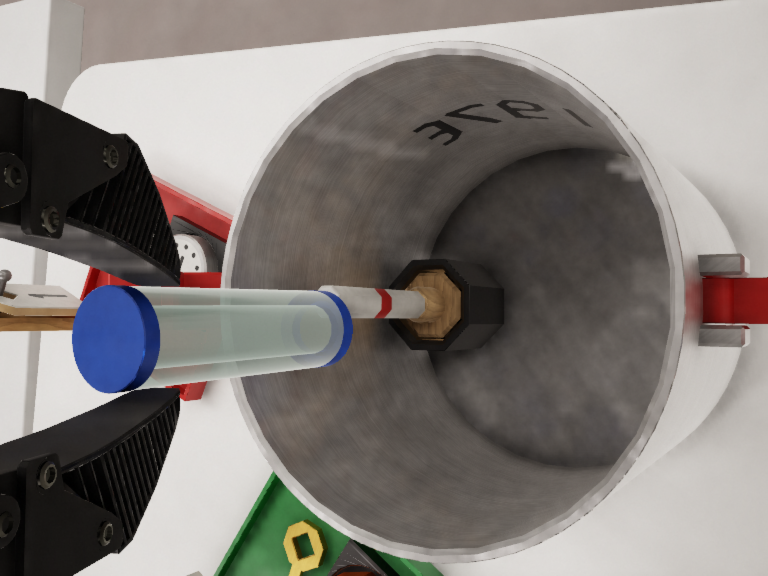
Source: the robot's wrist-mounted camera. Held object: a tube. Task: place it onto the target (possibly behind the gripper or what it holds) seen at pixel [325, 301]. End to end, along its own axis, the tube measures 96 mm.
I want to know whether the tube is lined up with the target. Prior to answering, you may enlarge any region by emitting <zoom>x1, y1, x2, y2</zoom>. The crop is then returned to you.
<zoom>230, 260, 370, 400</zoom>
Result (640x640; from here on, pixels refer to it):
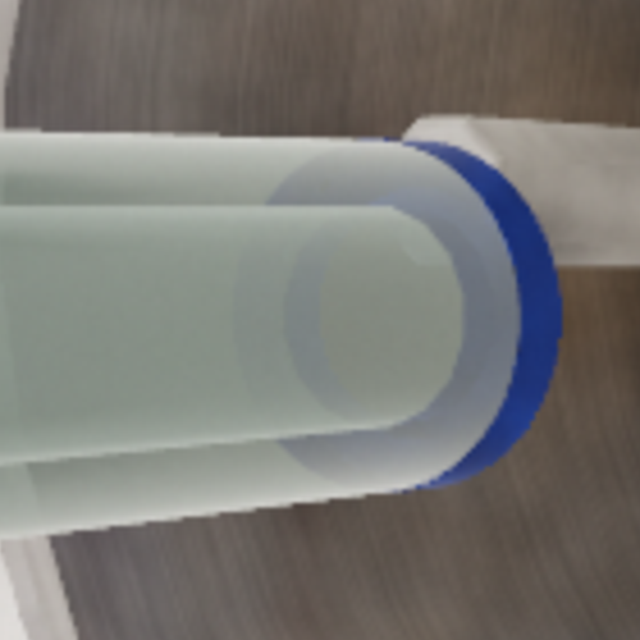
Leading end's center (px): (416, 313)
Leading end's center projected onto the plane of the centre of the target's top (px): (425, 313)
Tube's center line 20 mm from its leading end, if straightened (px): (261, 316)
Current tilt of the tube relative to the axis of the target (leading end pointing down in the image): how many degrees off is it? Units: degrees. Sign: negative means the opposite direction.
-1
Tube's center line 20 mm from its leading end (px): (264, 321)
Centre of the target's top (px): (437, 190)
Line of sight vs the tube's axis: 35°
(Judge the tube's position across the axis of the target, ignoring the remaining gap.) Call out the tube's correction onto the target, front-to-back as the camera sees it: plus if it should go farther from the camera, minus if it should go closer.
-1.0 mm
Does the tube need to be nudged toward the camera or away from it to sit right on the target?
Toward it
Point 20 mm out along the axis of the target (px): (283, 185)
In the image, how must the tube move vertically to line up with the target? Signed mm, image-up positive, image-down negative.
+9.9 mm
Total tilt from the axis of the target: 1°
